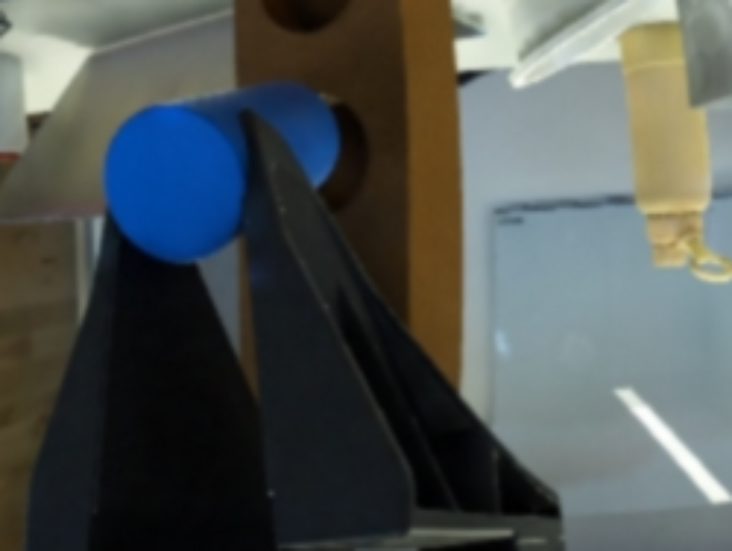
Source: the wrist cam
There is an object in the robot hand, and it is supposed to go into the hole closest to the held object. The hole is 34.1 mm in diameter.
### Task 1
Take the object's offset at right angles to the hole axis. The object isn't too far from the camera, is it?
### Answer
No, it isn't.
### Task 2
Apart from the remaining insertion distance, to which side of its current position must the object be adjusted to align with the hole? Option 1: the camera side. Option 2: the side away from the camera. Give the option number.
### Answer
2
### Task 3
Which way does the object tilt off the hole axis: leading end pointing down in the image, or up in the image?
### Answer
up
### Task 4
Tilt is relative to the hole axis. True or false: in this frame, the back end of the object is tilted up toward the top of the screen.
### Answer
False
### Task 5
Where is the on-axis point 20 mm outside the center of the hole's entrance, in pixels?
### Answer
(271, 151)
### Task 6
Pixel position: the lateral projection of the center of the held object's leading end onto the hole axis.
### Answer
(271, 151)
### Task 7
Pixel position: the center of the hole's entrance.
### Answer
(313, 156)
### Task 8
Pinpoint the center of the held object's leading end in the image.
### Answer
(283, 138)
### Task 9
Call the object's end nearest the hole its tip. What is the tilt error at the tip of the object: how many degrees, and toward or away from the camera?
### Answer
16° away from the camera
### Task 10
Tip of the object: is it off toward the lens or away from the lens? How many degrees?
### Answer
Away from the lens, 16°
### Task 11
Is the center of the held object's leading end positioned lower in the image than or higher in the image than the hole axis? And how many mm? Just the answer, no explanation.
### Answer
higher, 3.6 mm
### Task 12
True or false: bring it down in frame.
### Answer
True
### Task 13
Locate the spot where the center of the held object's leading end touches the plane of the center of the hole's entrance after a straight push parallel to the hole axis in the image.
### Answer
(325, 144)
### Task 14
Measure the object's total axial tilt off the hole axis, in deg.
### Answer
19 deg
